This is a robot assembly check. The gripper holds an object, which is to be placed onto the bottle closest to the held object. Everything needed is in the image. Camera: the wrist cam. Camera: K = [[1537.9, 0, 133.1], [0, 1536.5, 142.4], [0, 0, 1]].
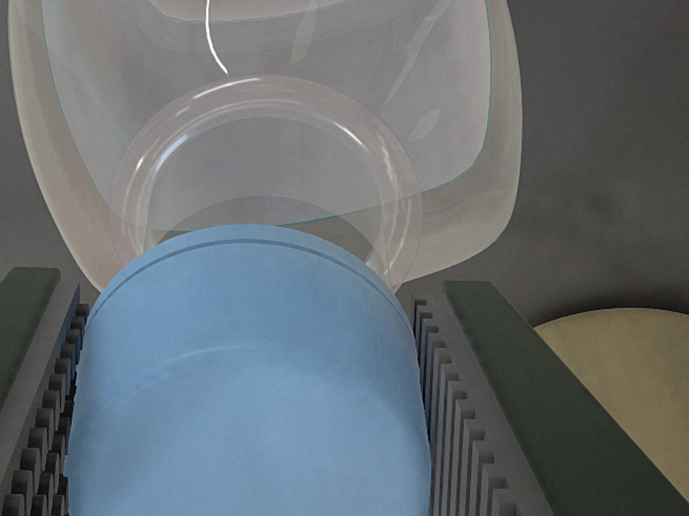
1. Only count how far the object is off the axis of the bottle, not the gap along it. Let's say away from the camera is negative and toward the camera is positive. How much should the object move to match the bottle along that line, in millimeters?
+1.7 mm
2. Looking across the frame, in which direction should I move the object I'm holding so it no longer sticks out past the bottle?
To the right.
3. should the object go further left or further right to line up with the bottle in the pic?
further right
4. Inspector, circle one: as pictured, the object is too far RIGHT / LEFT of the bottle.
Left
